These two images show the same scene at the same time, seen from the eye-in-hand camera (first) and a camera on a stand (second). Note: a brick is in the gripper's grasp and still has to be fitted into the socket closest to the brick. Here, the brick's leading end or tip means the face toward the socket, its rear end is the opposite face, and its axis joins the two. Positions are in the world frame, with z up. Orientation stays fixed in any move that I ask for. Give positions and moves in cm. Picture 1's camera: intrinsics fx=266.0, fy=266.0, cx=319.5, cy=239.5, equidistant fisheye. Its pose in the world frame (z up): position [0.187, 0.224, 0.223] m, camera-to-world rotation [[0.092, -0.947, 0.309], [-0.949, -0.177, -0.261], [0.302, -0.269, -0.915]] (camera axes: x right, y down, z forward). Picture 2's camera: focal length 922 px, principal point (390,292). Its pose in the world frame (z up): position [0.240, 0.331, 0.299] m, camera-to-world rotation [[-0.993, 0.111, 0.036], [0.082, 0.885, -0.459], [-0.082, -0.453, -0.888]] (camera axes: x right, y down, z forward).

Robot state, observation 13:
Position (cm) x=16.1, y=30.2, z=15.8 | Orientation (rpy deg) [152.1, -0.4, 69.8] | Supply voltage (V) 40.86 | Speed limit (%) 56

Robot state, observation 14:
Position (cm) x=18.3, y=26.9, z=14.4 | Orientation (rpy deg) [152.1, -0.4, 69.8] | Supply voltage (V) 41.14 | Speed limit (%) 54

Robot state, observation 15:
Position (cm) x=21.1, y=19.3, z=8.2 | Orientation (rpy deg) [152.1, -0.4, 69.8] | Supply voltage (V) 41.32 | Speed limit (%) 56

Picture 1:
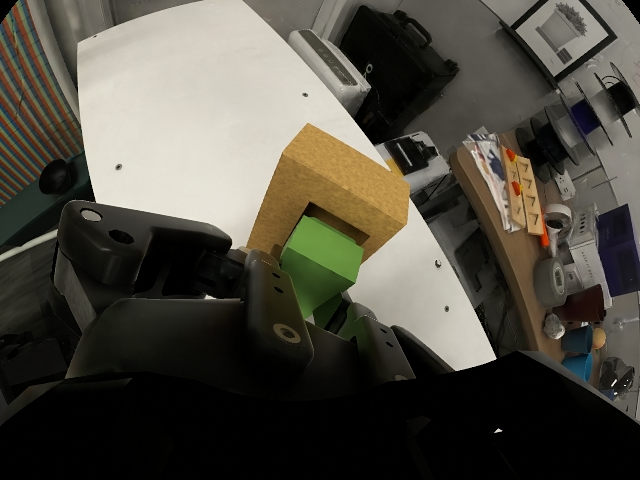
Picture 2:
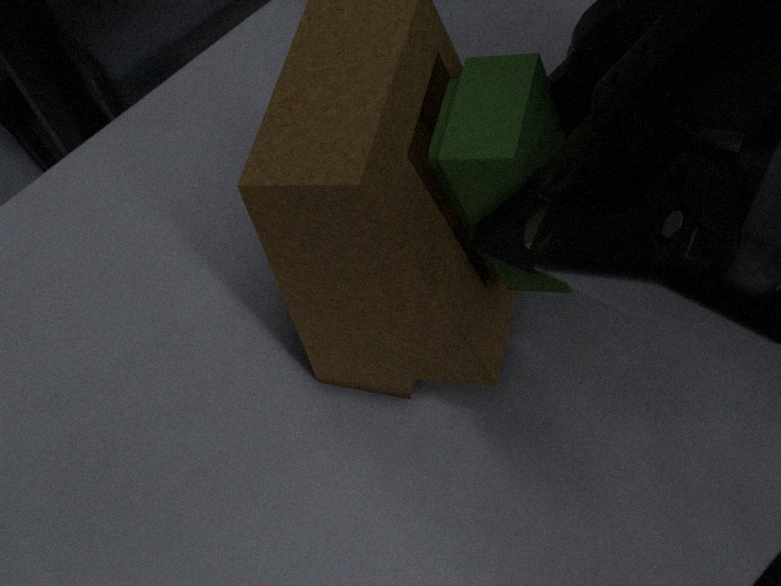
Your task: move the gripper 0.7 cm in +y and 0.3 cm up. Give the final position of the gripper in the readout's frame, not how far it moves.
x=21.1, y=20.0, z=8.5

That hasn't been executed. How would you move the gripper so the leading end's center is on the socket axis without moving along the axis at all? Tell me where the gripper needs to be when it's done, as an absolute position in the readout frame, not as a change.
x=21.1, y=19.3, z=8.4
